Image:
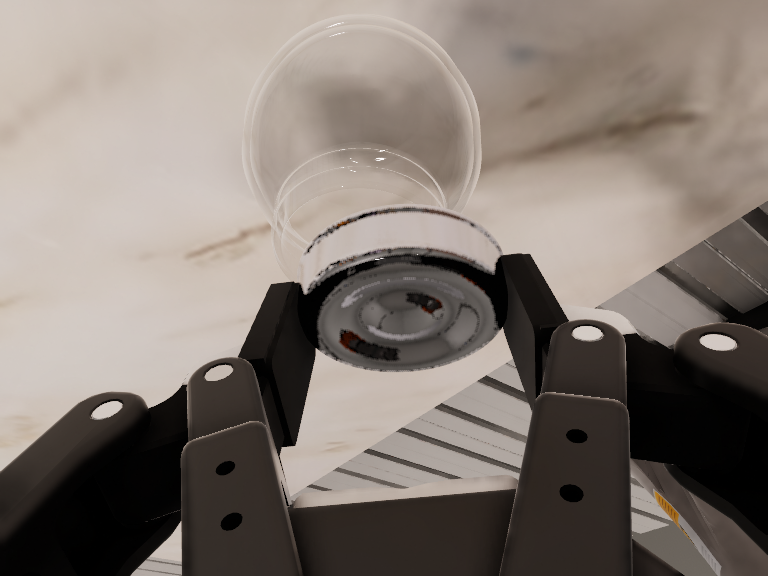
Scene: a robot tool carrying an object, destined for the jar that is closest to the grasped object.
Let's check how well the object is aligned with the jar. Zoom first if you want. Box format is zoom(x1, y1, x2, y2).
zoom(250, 140, 630, 520)
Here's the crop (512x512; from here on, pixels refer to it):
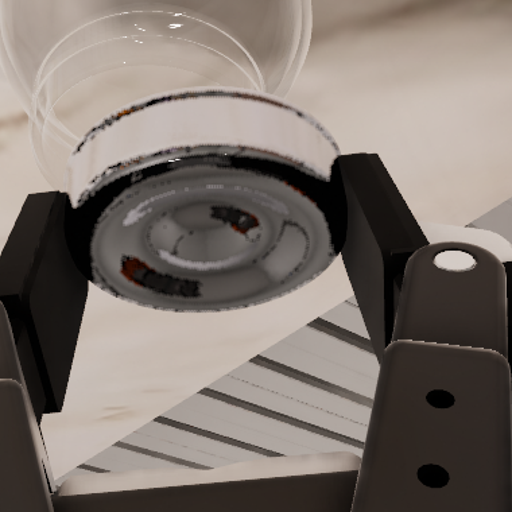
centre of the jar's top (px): (149, 152)
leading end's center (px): (203, 185)
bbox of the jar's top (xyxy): [31, 59, 266, 226]
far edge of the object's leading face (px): (200, 260)
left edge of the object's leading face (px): (64, 189)
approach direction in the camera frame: [-0.01, -0.75, 0.66]
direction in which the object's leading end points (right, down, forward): [-0.04, -0.79, 0.61]
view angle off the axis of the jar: 45°
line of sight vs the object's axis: 51°
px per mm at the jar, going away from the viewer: 3.5
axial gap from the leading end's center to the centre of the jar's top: 9.7 mm
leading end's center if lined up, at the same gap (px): (148, 188)
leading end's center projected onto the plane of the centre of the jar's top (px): (201, 149)
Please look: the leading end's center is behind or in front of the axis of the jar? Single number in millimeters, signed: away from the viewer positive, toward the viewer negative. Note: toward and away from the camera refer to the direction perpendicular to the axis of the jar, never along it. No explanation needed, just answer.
-0.8
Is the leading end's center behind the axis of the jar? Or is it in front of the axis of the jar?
in front
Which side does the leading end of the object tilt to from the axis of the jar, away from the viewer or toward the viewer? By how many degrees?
4° toward
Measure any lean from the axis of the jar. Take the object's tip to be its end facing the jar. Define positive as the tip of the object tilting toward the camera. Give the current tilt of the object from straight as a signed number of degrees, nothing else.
4
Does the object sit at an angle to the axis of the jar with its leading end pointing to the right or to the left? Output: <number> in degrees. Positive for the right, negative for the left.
-1
